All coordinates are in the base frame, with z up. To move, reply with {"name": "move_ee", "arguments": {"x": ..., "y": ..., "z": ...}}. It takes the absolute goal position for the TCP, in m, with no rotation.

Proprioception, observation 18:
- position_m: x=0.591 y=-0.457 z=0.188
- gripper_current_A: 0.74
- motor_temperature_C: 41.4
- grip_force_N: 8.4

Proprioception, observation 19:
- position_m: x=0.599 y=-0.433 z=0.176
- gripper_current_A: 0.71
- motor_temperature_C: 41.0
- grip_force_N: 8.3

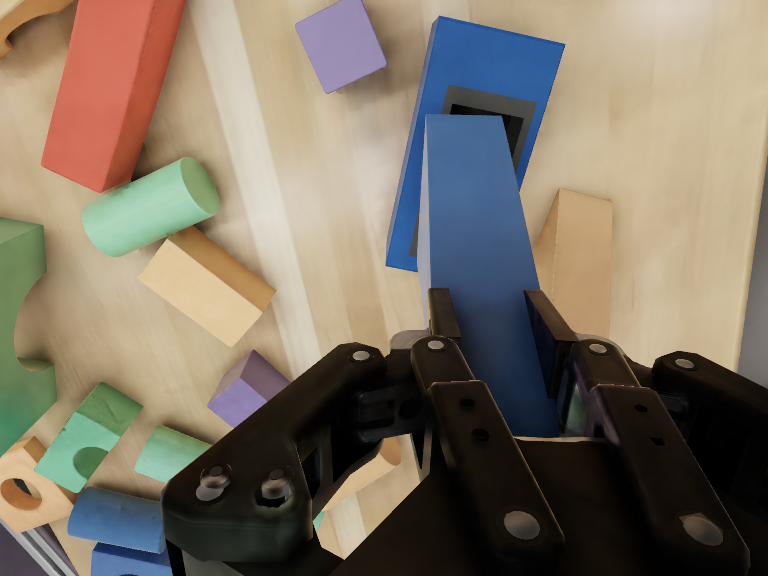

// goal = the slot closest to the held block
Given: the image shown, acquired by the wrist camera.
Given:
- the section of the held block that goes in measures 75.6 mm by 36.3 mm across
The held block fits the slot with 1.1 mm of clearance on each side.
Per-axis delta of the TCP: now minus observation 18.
x=0.008 y=0.024 z=-0.012
